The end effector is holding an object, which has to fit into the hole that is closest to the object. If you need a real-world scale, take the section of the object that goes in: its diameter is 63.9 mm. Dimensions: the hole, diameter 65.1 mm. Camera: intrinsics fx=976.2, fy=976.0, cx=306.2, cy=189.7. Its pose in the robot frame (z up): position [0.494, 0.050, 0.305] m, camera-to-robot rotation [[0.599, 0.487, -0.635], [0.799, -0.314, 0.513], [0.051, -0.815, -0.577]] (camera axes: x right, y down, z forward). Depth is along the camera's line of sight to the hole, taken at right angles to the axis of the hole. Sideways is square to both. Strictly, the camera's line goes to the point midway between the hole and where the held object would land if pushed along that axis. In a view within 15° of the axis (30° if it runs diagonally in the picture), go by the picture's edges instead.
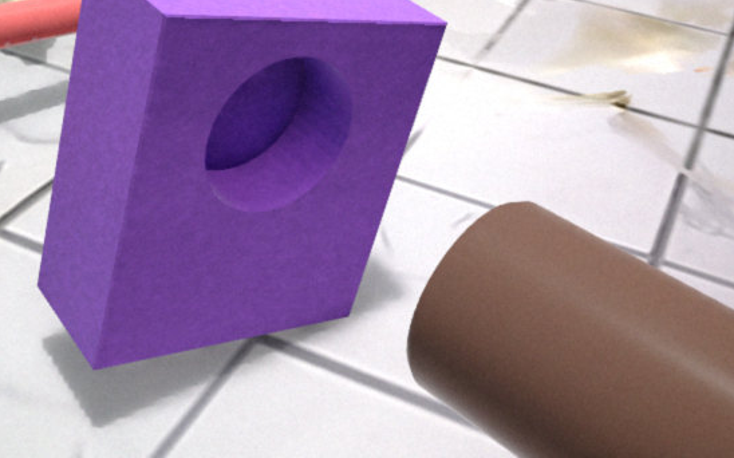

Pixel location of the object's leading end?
(473, 292)
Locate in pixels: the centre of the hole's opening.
(281, 137)
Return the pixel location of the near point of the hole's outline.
(231, 94)
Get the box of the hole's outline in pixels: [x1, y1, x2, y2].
[205, 56, 352, 211]
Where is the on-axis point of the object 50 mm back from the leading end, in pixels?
(620, 384)
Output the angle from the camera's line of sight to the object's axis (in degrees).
66 degrees
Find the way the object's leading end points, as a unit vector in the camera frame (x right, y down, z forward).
[-0.70, -0.44, 0.57]
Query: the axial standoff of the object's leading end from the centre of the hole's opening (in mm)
106.6 mm
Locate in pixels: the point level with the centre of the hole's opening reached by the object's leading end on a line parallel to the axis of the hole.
(279, 127)
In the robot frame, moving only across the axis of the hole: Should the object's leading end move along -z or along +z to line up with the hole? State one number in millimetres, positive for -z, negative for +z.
4.5
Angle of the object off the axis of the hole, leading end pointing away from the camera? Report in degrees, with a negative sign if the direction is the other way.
-6
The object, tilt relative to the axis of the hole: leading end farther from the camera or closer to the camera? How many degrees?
closer, 6 degrees
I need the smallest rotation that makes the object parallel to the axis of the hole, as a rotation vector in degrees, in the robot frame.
[0, 1, -10]
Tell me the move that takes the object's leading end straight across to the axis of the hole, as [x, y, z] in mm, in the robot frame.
[0.0, 1.0, -4.5]
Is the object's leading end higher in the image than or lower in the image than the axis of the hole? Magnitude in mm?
higher, 2.3 mm
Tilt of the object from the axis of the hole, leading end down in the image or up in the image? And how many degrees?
down, 8 degrees
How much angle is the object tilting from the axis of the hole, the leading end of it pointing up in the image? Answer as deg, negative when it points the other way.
-8
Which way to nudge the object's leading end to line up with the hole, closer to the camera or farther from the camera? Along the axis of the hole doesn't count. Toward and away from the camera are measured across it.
farther
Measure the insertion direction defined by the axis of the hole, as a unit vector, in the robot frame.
[-1.00, 0.05, 0.00]
